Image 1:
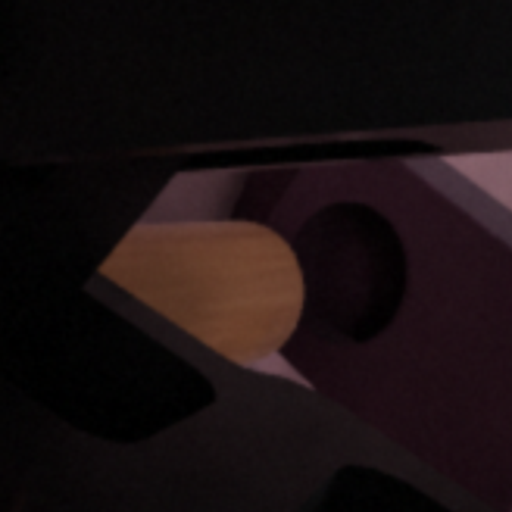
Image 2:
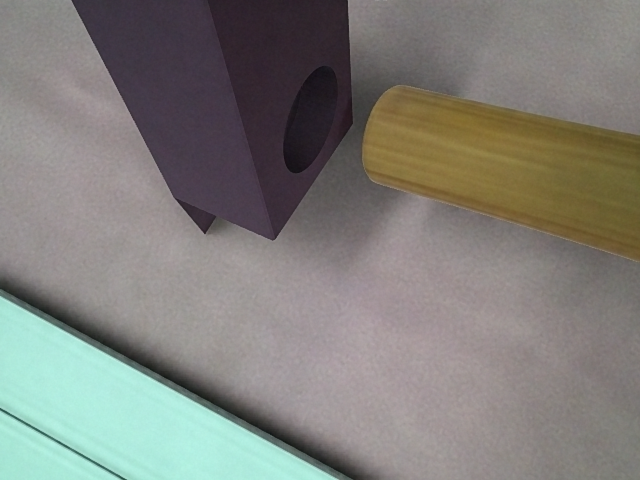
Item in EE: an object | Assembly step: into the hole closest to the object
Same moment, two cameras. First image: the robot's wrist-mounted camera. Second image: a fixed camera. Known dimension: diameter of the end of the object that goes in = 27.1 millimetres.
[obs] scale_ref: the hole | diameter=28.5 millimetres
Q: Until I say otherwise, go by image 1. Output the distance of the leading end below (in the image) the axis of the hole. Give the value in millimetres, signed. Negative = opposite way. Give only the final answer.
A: 3.9

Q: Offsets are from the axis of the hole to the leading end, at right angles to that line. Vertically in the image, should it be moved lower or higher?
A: Higher

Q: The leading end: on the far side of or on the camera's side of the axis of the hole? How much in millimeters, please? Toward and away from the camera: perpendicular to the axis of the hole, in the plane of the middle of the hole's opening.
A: far side, 14.3 mm

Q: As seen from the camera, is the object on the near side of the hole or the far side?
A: far

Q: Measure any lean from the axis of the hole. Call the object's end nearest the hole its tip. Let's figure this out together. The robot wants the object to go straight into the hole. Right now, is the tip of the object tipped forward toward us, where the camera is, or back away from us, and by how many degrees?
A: Back away from us, 12 degrees.

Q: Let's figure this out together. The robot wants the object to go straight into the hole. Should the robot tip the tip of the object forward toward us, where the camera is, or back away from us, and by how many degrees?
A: Forward toward us, 12 degrees.

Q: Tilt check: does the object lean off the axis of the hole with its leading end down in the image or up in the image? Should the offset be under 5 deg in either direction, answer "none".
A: none

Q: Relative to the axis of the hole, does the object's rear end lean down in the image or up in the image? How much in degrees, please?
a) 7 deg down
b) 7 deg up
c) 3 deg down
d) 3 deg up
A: c
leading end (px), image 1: (242, 290)
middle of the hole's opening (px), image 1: (344, 272)
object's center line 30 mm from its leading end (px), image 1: (173, 301)
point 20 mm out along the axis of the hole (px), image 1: (293, 270)
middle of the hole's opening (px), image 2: (312, 121)
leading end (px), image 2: (385, 134)
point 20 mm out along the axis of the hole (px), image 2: (382, 145)
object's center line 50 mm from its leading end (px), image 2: (574, 182)
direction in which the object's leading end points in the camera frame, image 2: [-0.80, -0.32, 0.51]
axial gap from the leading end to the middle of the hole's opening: 15.8 mm
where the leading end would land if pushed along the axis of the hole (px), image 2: (335, 116)
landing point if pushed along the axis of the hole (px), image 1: (285, 290)

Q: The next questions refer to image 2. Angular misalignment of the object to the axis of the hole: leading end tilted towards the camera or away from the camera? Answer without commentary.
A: away

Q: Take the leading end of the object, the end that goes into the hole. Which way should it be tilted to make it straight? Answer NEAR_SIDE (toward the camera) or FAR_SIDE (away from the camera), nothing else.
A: NEAR_SIDE
